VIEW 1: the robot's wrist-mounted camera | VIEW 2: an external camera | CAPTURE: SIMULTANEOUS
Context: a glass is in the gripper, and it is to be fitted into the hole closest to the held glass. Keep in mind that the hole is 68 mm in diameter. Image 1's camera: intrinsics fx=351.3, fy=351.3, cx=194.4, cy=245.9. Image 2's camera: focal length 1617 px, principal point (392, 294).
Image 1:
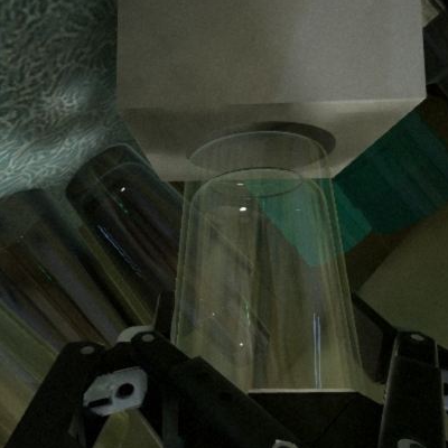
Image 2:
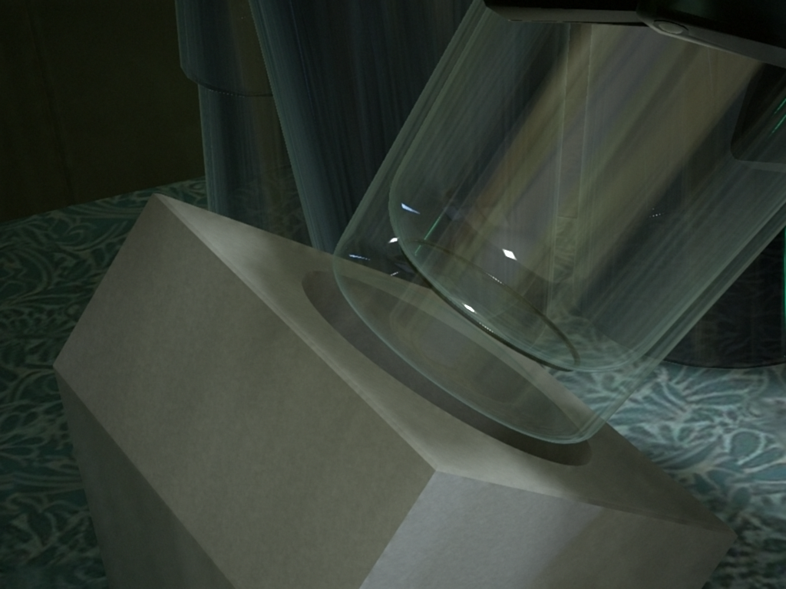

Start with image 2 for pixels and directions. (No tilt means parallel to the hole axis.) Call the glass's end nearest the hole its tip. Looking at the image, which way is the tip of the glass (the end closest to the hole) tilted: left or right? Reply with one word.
left
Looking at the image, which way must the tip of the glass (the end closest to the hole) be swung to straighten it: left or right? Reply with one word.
right
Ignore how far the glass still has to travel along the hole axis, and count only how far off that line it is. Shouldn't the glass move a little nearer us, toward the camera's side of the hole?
Yes
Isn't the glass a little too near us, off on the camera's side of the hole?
No
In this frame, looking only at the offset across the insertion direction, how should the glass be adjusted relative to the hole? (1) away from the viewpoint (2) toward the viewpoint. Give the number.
2
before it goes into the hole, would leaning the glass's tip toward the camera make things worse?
no
